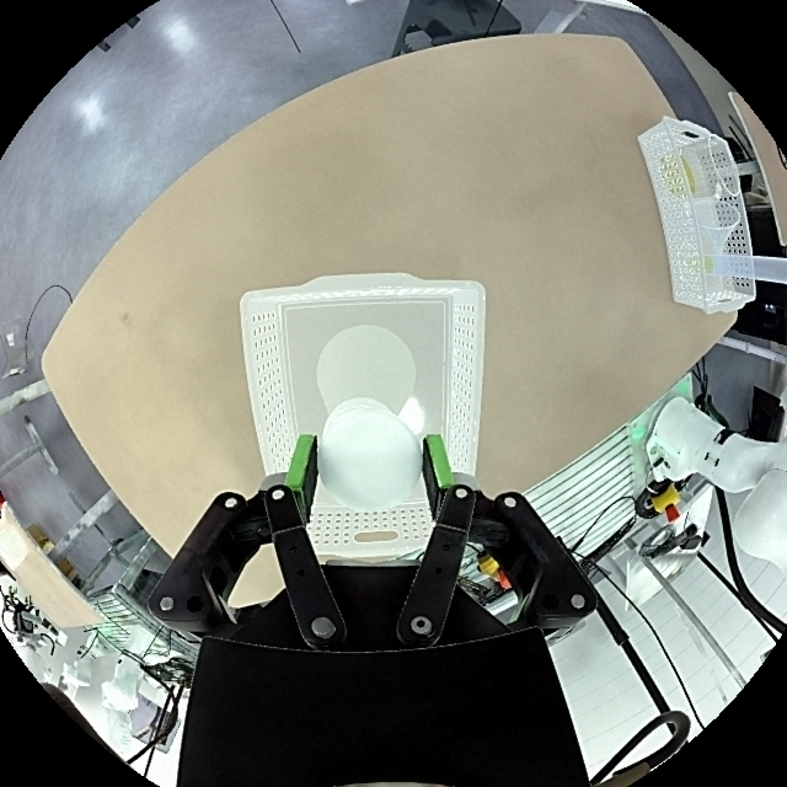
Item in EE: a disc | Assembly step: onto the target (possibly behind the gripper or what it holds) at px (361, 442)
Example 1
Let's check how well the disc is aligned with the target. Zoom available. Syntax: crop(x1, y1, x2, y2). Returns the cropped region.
crop(280, 380, 470, 570)
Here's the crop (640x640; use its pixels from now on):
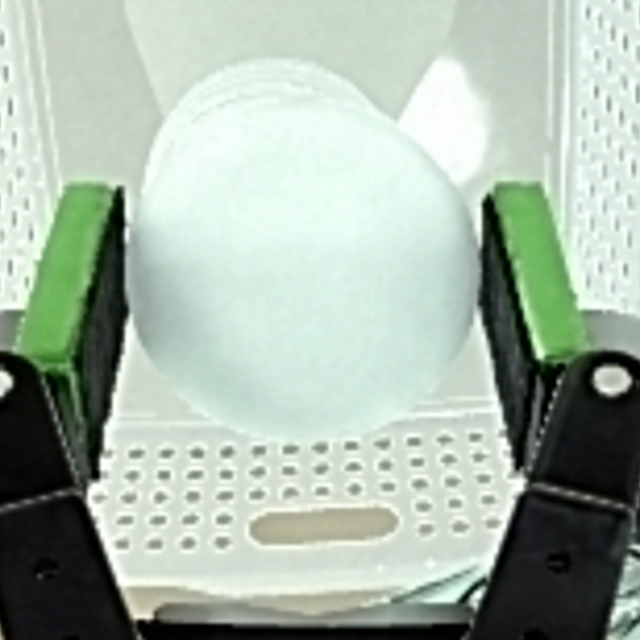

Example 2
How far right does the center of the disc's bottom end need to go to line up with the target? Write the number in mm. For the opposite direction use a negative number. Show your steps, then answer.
Leading end at (303, 261), target at (274, 210)
Gap along the axis ≈ 16.8 mm
Pushed straight on, it lands at (303, 213)
Its miss has a component of 29.4 px right
Scale that way ≈ 5.86 px/mm
Offset = 29.4 / 5.86 = 5.0 mm
So: -5.0

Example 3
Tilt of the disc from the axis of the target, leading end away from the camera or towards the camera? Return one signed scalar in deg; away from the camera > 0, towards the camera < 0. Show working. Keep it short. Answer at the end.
If it were straight, the disc would be seen about 29° from end-on
It's seen about 12° from end-on
Its tail end leans 29 - 12 = 17° towards the camera, so its leading end points away from the camera
So: +17
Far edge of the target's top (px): (271, 323)
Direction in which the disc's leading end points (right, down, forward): [-0.07, 0.00, 1.00]
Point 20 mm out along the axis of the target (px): (270, 267)
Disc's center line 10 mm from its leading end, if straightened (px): (302, 293)
